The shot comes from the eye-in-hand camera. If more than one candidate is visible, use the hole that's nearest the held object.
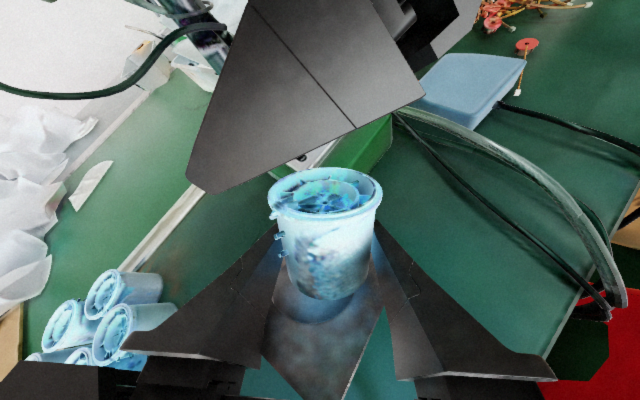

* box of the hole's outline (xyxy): [267, 238, 356, 324]
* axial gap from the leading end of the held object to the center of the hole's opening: 5.4 mm
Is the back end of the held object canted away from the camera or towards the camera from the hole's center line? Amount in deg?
away, 11 degrees
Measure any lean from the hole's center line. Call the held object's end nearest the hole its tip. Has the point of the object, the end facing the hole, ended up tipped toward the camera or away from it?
Toward the camera
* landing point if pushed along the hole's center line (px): [327, 267]
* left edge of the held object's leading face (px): [287, 265]
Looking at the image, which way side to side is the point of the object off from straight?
Right
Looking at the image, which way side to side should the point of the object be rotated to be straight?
Left
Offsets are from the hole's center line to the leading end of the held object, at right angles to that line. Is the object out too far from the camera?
Yes
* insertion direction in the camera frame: [0.02, 0.74, 0.67]
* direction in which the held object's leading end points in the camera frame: [0.05, 0.86, 0.52]
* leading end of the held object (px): [327, 262]
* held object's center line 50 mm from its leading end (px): [324, 194]
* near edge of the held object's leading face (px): [330, 301]
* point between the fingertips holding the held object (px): [330, 222]
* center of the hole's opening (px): [312, 274]
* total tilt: 11 degrees
